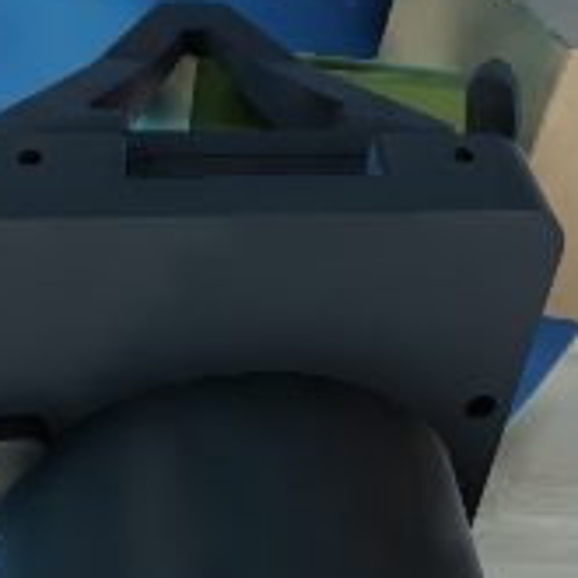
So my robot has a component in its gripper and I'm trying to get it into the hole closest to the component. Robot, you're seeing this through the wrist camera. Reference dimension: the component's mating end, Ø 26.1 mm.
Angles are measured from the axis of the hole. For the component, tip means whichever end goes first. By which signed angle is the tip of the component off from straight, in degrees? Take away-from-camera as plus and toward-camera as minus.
-13°
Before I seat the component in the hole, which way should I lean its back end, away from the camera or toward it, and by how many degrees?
Toward the camera, by 13 degrees.
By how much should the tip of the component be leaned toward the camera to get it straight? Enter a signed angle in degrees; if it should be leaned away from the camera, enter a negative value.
-13°
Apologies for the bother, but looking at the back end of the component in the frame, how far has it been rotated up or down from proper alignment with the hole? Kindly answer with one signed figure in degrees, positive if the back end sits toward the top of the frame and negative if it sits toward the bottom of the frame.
-5°
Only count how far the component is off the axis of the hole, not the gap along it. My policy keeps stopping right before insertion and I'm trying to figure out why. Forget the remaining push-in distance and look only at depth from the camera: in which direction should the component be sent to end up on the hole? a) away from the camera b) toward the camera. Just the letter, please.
b
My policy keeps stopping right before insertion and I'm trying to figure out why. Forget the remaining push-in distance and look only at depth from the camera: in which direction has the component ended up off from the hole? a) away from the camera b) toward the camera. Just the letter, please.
a
